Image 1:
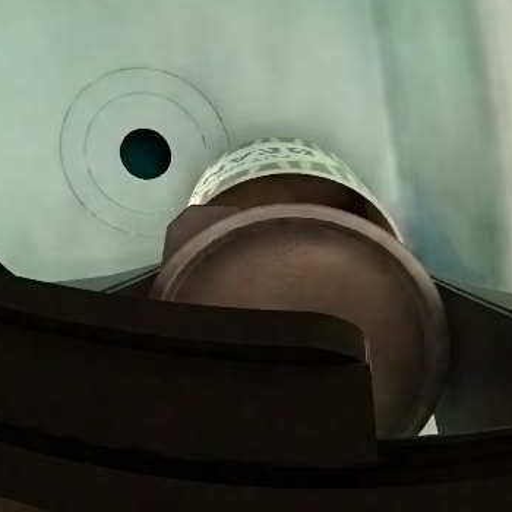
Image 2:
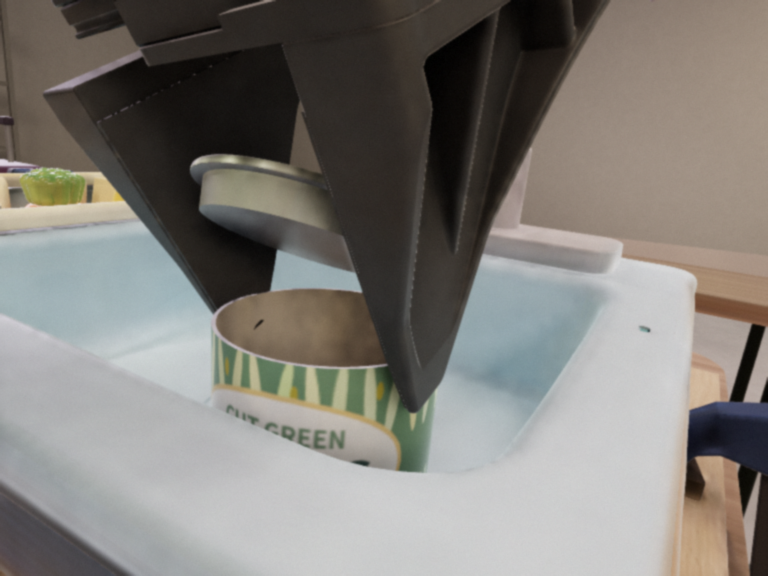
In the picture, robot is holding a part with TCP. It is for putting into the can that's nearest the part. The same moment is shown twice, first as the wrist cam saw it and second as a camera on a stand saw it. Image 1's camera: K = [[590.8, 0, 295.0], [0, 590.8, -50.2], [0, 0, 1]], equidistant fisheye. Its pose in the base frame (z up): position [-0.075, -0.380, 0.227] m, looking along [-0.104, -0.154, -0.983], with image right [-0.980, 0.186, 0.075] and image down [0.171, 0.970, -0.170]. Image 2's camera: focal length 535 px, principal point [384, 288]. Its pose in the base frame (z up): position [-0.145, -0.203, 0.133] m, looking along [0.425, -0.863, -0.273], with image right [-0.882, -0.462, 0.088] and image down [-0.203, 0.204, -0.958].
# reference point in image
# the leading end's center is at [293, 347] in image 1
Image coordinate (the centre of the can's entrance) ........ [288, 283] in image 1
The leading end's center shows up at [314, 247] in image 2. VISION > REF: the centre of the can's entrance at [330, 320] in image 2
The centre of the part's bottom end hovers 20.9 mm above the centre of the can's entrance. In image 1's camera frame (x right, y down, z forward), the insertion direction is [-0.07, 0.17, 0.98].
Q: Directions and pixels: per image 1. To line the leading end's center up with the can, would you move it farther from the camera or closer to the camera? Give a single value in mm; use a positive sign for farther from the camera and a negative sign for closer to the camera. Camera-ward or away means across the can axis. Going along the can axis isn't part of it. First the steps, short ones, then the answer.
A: Image 1: leading end at [293, 347], can at [288, 283]
Image 2: leading end at [314, 247], can at [330, 320]
Let g be the gap along the axis, d the offset away from image 1's camera, and s the offset to the right in image 1
s ≈ -1.3 mm
In image 1 it looks 14.9 mm out along the axis: 0.39 g + 0.92 d + 0.01 s = 14.9
In image 2 it looks 17.9 mm out along the axis: 0.94 g - 0.28 d - 0.19 s = 17.9
Solving: g = 21.0 mm, d = 7.3 mm
=> -7.3

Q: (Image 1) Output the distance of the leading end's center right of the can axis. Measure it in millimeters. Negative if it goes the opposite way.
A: -1.3

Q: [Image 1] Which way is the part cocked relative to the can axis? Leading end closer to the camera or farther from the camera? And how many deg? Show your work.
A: Leading end at [293, 347]
10 mm back along its center line: [293, 350]
If it were straight, that would be at [297, 368]
The difference has a component of 16.3 px closer to the camera
At about 3.92 px/mm, that's 16.3 / 3.92 = 4.2 mm
Its rear end leans asin(4.2 / 10) = 25° that way, so its leading end points farther from the camera
=> 25 degrees farther
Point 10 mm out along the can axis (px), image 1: [291, 299]
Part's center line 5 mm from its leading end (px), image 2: [320, 228]
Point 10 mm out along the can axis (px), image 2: [333, 285]
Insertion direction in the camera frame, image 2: [-0.09, 0.96, 0.27]
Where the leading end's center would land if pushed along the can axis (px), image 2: [310, 326]
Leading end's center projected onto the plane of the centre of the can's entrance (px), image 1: [287, 309]

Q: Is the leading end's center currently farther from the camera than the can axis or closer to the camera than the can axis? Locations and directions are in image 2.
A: Closer

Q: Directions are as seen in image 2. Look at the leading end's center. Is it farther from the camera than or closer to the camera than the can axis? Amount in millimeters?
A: 5.3 mm closer

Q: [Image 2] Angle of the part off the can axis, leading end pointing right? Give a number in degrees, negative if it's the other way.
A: -13

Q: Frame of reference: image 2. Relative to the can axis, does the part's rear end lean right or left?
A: Right
